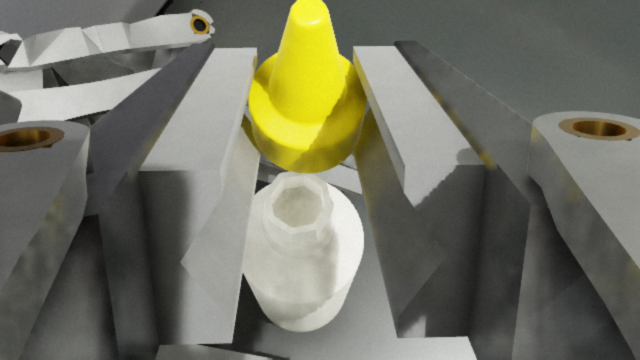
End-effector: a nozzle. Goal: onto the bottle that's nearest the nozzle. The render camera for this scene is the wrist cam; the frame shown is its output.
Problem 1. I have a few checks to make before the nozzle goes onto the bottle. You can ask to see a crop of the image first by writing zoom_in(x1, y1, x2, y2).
zoom_in(160, 0, 510, 350)
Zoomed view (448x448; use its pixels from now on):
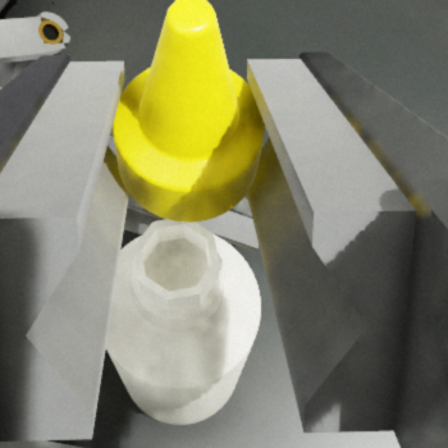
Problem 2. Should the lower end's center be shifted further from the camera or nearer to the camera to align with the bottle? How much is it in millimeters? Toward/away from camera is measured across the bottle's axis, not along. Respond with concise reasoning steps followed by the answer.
Lower end at [188, 160], bottle at [176, 256]
Gap along the axis ≈ 29.7 mm
Pushed straight on, it lands at [187, 224]
Its miss has a component of 31.8 px further from the camera
Scale that way ≈ 5.43 px/mm
Offset = 31.8 / 5.43 = 5.9 mm
=> 5.9 mm nearer
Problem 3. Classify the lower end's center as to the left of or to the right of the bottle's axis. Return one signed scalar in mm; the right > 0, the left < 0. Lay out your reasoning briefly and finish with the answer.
Lower end at [188, 160], bottle at [176, 256]
Gap along the axis ≈ 29.7 mm
Pushed straight on, it lands at [187, 224]
Its miss has a component of 11.5 px to the right
Scale that way ≈ 5.69 px/mm
Offset = 11.5 / 5.69 = 2.0 mm
=> 2.0
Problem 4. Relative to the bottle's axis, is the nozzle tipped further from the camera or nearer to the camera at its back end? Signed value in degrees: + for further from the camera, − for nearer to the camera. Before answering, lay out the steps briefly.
If it were straight, the nozzle would be seen about 23° from end-on
It's seen about 27° from end-on
Its back end leans 27 - 23 = 4° further from the camera, so its lower end points nearer to the camera
=> 4
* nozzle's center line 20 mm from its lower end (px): [189, 84]
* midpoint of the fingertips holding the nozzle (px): [186, 129]
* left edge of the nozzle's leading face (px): [118, 160]
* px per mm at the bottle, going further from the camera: 5.5
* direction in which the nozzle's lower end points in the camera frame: [-0.03, 0.38, 0.92]
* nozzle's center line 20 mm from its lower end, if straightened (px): [188, 96]
